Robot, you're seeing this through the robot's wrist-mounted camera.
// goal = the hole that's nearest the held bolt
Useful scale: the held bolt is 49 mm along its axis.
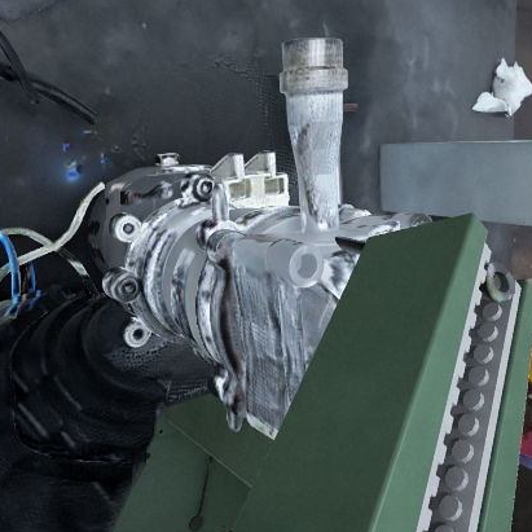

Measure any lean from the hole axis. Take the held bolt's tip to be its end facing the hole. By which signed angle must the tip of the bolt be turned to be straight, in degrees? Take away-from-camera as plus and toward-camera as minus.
-7°
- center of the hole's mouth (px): (307, 266)
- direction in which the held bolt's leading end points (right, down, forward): [-0.55, -0.11, 0.83]
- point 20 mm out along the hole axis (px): (359, 278)
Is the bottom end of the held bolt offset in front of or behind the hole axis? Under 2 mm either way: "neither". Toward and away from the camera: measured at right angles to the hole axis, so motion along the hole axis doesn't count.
in front
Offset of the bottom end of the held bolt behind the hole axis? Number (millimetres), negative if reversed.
-3.3
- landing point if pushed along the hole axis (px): (303, 236)
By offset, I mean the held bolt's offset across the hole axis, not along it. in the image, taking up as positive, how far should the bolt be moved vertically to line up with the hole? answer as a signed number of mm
-7.3 mm
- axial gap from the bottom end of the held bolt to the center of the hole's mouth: 15.1 mm
